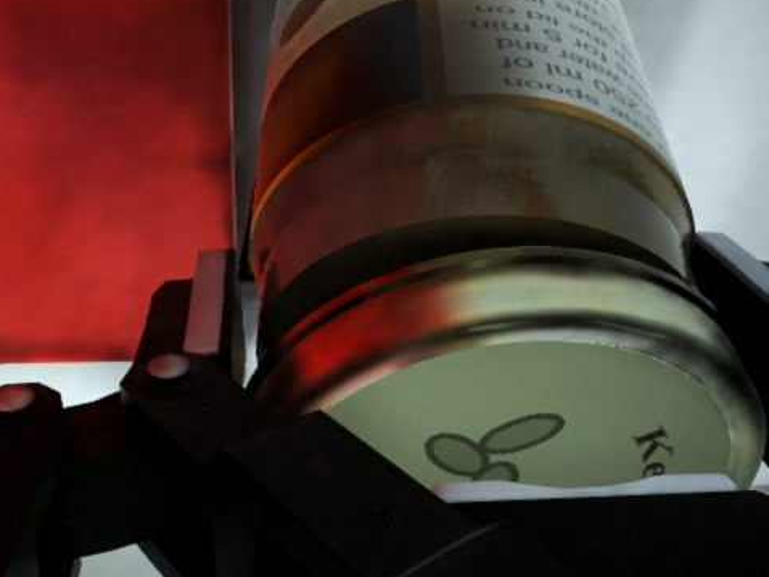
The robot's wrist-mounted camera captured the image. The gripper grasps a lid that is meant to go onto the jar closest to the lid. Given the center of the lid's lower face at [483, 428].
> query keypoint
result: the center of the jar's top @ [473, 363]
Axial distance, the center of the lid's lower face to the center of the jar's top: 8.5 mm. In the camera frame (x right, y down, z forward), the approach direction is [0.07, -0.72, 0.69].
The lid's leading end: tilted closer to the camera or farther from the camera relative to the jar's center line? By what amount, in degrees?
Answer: farther, 5 degrees
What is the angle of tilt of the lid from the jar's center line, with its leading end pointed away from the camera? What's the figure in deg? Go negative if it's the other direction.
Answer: 5
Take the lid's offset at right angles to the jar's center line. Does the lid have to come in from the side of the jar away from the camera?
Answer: Yes
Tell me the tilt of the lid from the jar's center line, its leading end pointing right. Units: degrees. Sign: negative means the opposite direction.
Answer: -7
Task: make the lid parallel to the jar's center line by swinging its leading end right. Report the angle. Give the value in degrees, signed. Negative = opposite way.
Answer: 7
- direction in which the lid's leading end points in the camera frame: [-0.02, -0.63, 0.77]
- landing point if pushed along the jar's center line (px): [478, 380]
